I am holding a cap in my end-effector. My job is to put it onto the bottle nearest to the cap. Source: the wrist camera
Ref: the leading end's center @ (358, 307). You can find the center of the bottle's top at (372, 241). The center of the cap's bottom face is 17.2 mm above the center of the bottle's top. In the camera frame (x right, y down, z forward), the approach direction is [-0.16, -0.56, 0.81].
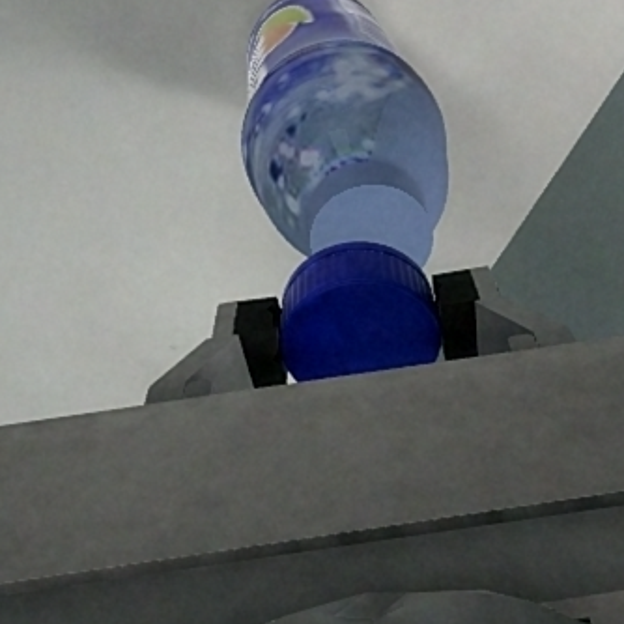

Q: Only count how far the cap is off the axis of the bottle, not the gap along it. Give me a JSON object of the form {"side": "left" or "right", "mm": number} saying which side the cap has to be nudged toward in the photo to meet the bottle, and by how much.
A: {"side": "right", "mm": 8.2}
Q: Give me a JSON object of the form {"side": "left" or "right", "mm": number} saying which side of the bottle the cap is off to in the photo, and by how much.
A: {"side": "left", "mm": 8.2}
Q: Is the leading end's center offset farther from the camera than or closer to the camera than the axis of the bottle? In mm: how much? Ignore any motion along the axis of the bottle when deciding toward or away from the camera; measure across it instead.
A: 9.1 mm farther
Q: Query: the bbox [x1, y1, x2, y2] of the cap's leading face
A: [281, 240, 432, 367]
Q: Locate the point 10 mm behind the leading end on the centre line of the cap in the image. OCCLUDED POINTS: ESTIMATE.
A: (360, 329)
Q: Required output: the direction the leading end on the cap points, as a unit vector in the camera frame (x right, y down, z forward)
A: [-0.11, -0.57, 0.81]
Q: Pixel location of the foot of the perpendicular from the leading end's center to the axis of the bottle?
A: (381, 271)
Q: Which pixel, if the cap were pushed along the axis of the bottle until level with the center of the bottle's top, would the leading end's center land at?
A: (351, 275)
